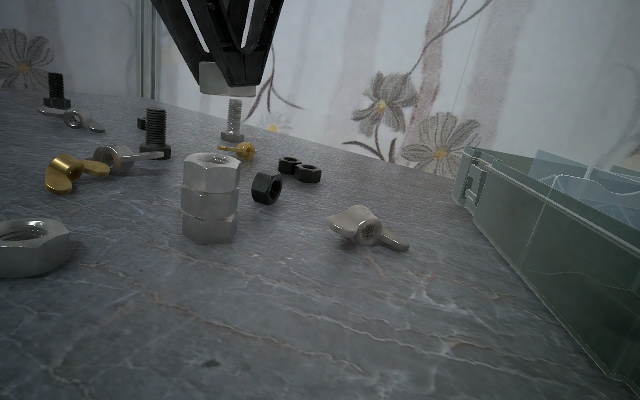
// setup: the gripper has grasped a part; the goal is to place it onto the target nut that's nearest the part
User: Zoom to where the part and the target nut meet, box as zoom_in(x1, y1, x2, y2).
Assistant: zoom_in(150, 50, 290, 190)
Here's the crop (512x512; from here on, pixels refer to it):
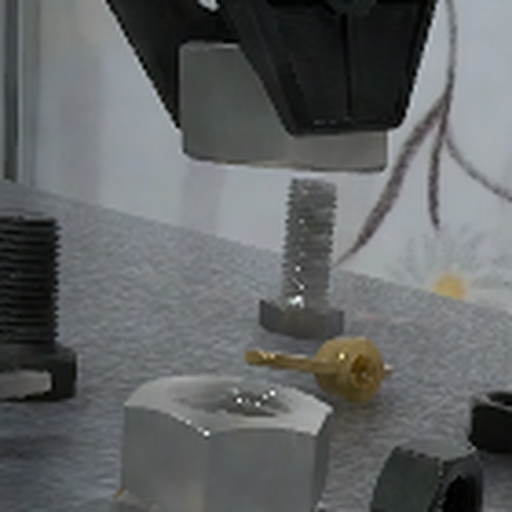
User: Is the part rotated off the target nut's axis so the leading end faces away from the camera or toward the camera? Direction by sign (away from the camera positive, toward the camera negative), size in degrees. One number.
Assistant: -1
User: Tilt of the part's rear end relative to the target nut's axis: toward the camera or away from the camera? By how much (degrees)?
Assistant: away, 1°
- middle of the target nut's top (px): (234, 397)
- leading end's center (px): (286, 165)
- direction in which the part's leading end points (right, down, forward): [-0.08, 0.95, 0.31]
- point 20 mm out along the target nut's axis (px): (246, 239)
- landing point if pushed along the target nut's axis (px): (267, 396)
